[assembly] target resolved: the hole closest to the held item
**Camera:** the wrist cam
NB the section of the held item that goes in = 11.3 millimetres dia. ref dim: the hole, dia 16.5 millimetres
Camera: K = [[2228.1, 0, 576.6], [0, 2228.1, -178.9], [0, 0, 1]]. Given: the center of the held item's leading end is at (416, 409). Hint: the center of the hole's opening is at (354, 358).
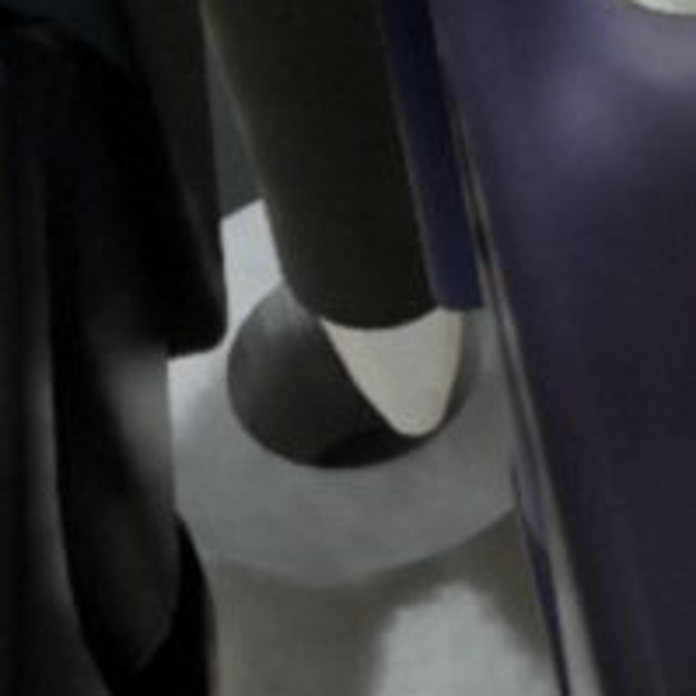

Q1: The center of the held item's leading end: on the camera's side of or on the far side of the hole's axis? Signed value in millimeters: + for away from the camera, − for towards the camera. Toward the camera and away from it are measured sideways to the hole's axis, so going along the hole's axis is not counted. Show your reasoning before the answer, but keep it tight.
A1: Leading end at (416, 409), hole at (354, 358)
Gap along the axis ≈ 1.9 mm
Pushed straight in, it lands at (420, 427)
Its miss has a component of 83.3 px towards the camera
Scale that way ≈ 12.96 px/mm
Offset = 83.3 / 12.96 = 6.4 mm
Final answer: -6.4

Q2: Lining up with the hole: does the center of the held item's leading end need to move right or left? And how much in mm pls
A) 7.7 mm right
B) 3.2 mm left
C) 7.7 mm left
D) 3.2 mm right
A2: B

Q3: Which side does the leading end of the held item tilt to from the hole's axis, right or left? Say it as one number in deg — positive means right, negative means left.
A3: 1

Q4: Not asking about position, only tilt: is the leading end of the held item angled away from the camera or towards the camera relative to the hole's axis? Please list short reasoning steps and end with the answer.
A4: Leading end at (416, 409)
30 mm back along its center line: (349, 111)
If it were straight, that would be at (350, 76)
The difference has a component of 32.7 px towards the camera
At about 13.65 px/mm, that's 32.7 / 13.65 = 2.4 mm
Its back end leans asin(2.4 / 30) = 5° that way, so its leading end points away from the camera
Final answer: away
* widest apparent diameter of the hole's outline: 261 px
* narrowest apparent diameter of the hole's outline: 208 px
